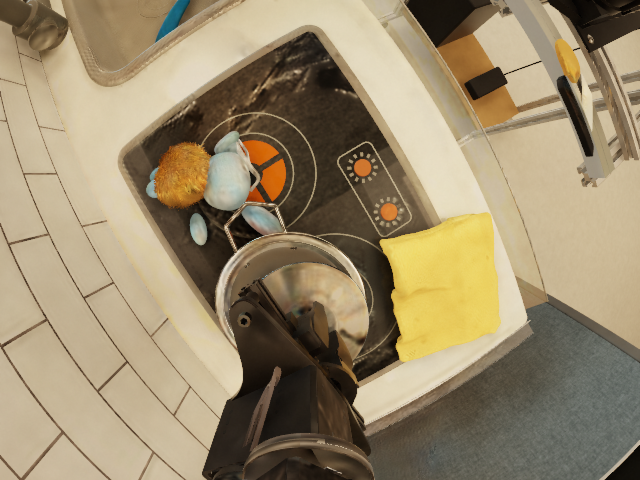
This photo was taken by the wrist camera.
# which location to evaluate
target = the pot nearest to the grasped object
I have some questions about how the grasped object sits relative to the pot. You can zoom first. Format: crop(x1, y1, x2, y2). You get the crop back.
crop(160, 180, 440, 460)
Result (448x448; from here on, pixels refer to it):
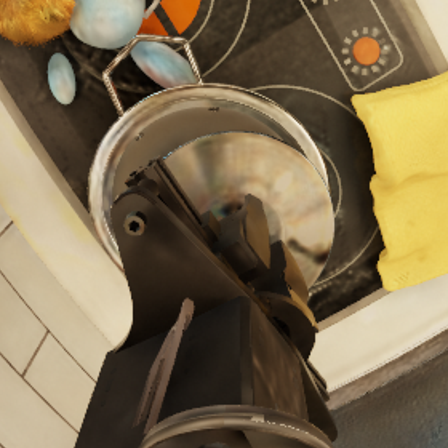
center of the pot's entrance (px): (207, 207)
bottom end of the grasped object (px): (234, 235)
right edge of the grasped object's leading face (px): (333, 234)
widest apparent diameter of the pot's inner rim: 210 px
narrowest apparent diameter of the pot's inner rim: 193 px
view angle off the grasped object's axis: 22.4°
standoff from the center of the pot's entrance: 15.2 mm
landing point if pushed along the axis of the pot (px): (234, 220)

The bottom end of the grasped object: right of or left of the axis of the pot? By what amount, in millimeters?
11.4 mm right

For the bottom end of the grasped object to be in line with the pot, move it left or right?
left

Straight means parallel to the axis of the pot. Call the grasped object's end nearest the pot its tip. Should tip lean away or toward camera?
toward

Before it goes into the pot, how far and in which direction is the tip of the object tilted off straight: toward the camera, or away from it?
6.8° away from the camera

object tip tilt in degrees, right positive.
-10.5

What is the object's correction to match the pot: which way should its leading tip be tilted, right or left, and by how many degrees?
Right, 10.5 degrees

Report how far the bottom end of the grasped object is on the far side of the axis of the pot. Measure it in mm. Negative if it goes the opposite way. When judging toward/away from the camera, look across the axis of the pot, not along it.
5.1

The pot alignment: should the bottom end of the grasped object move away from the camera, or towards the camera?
towards
